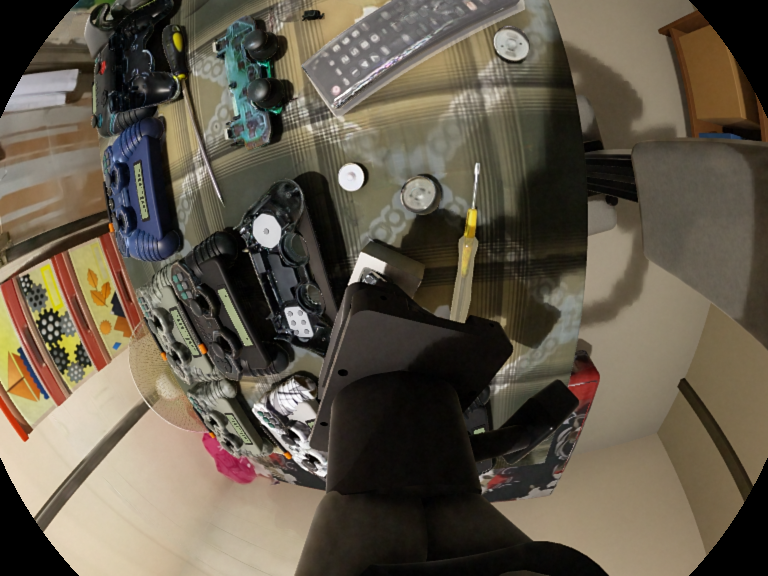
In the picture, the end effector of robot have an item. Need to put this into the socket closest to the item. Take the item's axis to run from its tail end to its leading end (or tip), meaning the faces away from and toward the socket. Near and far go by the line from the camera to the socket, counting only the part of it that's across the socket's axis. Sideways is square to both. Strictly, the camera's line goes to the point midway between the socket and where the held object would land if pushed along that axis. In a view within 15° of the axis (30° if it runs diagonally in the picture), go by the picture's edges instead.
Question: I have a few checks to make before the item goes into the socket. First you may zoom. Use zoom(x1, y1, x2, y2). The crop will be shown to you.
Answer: zoom(320, 210, 420, 310)
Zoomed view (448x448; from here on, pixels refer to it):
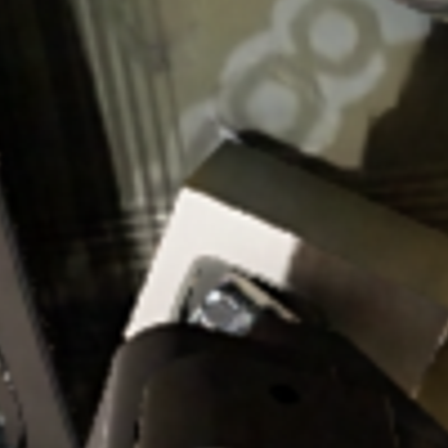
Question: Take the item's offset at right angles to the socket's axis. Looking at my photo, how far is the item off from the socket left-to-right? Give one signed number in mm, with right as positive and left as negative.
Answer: +1.8 mm
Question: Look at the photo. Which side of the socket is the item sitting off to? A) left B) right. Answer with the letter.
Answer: B
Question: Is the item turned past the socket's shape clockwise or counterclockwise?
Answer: clockwise
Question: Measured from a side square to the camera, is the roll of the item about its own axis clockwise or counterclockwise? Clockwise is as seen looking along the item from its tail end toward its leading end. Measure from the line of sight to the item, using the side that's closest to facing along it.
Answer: Clockwise
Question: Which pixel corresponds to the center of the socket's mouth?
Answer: (248, 320)
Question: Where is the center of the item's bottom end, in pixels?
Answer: (258, 325)
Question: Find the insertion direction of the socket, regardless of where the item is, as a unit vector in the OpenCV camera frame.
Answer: [0.19, -0.40, 0.90]
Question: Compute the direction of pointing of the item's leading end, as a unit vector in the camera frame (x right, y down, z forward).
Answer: [0.20, -0.40, 0.89]
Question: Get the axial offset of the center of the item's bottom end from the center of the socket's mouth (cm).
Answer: 0.04
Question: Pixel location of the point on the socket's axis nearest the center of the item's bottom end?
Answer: (247, 321)
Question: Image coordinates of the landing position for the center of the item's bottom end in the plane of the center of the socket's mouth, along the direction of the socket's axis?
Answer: (258, 324)
